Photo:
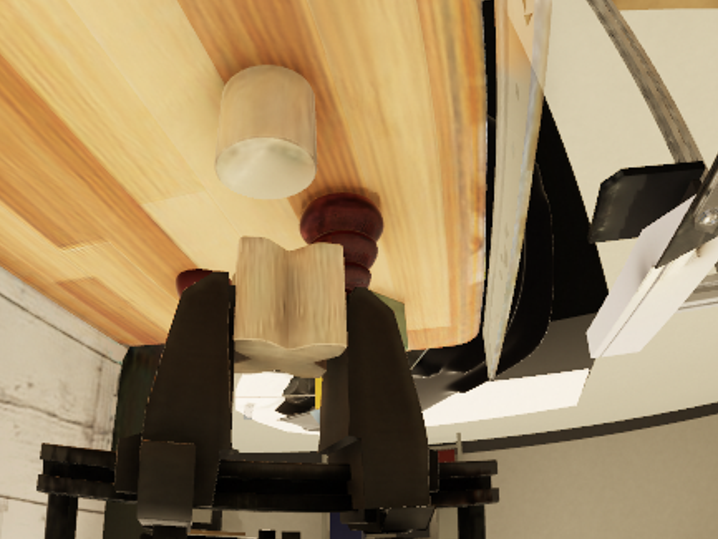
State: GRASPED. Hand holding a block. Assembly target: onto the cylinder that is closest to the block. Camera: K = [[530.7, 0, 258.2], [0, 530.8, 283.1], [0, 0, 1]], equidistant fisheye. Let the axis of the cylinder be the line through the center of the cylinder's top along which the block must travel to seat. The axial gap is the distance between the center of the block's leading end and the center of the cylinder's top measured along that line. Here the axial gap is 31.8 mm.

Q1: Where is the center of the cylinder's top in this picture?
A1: (265, 171)
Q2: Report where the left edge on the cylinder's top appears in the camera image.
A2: (213, 170)
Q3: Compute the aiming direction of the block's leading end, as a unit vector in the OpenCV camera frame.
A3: [0.03, -0.90, 0.44]
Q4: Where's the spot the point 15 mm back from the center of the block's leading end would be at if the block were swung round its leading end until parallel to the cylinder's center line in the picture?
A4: (282, 322)
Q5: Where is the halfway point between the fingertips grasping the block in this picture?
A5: (284, 301)
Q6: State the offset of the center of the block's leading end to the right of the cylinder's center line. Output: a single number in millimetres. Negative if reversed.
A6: +5.4
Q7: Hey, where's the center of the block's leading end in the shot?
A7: (283, 265)
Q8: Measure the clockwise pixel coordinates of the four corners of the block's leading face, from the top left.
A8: (239, 234), (344, 243), (320, 290), (230, 283)
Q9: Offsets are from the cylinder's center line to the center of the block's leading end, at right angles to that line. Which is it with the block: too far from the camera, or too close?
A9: Too close to the camera, 3.5 mm.
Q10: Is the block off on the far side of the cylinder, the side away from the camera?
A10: No
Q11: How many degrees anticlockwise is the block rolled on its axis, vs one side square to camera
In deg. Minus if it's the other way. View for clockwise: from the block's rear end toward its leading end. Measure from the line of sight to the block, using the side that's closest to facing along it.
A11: -9.0
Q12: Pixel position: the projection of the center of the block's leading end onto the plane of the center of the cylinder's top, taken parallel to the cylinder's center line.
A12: (285, 163)
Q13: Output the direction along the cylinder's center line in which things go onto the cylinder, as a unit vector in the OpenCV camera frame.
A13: [0.04, -0.89, 0.44]
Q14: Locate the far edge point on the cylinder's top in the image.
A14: (265, 201)
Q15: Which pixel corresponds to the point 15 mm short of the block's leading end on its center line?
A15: (283, 322)
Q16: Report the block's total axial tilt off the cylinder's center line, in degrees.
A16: 0.5
